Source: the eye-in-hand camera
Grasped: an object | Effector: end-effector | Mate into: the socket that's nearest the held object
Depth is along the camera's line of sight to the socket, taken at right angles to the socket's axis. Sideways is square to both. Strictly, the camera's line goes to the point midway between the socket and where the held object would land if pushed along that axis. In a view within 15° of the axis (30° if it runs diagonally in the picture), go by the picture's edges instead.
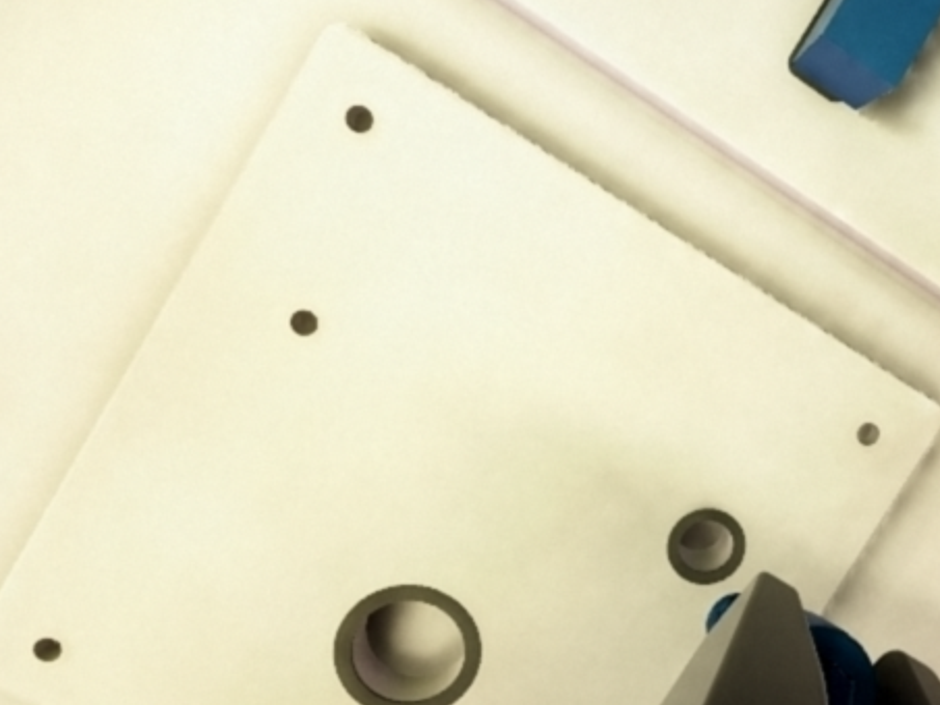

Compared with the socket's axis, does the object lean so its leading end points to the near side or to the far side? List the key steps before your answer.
Leading end at (735, 624)
10 mm back along its center line: (758, 644)
If it were straight, that would be at (751, 665)
The difference has a component of 15.0 px to the near side
At about 8.01 px/mm, that's 15.0 / 8.01 = 1.9 mm
Its rear end leans asin(1.9 / 10) = 11° that way, so its leading end points to the far side
So: far side
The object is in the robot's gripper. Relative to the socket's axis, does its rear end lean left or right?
right
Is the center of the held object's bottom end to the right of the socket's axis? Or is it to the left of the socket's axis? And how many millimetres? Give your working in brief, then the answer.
Leading end at (735, 624), socket at (706, 546)
Gap along the axis ≈ 26.2 mm
Pushed straight in, it lands at (706, 548)
Its miss has a component of 0.9 px left
Scale that way ≈ 6.23 px/mm
Offset = 0.9 / 6.23 = 0.1 mm
So: 0.1 mm left
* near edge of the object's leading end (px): (723, 594)
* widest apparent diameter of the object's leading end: 66 px
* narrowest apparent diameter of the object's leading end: 61 px
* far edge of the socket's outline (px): (715, 571)
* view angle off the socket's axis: 23 degrees
